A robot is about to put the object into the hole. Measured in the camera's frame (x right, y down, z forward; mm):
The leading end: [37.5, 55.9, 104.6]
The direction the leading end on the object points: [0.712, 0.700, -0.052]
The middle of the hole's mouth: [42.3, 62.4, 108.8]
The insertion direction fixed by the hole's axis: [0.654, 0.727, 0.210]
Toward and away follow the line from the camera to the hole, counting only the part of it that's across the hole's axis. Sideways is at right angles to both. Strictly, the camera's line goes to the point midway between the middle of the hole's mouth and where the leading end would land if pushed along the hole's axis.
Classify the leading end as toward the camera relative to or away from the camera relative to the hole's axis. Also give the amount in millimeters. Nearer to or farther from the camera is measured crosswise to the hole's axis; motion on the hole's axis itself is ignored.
Toward, 2 mm
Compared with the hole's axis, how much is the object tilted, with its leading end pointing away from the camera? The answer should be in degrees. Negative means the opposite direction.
-15.4
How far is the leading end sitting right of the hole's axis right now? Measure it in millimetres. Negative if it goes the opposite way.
0
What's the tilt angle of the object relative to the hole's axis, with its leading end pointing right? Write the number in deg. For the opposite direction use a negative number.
1.8
